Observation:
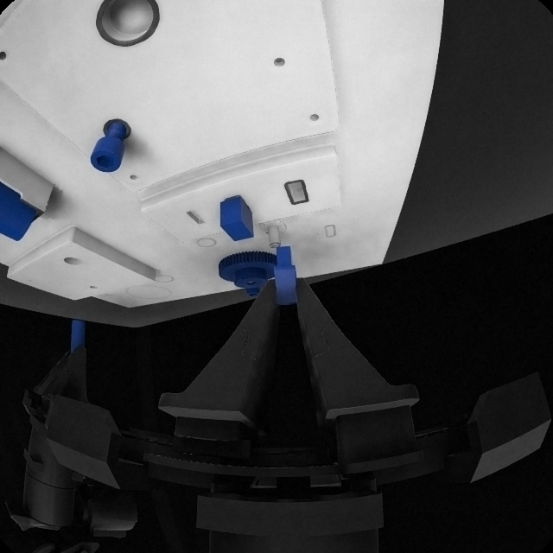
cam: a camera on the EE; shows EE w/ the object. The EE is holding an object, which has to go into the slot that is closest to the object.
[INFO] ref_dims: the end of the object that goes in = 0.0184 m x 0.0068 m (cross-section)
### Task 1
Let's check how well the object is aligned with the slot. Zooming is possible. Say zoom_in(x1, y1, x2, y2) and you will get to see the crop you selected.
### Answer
zoom_in(190, 130, 370, 310)
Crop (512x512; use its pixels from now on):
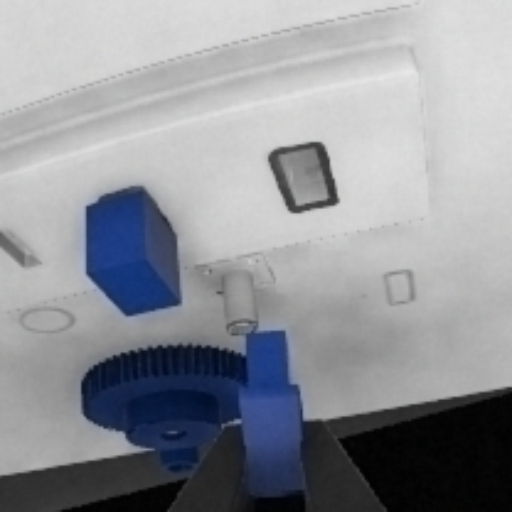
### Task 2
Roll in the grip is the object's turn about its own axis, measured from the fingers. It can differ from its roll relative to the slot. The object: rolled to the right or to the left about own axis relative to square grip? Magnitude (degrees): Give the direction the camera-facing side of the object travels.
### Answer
1° left
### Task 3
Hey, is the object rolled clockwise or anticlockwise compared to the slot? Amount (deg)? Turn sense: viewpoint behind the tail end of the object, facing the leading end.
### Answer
8° clockwise
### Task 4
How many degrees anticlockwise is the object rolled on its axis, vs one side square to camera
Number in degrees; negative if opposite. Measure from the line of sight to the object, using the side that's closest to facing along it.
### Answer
3
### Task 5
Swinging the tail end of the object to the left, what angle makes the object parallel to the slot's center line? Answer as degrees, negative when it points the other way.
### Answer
-4
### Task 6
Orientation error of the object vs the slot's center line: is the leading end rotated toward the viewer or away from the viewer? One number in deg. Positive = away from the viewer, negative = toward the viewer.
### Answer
-7
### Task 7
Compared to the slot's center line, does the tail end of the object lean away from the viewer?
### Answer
yes
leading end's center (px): [269, 346]
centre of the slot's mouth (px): [305, 179]
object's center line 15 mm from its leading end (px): [274, 428]
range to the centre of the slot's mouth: 15.3 cm
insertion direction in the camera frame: [-0.10, -0.94, 0.32]
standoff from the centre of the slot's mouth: 35.9 mm
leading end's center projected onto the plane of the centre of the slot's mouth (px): [248, 185]
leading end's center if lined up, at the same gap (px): [333, 339]
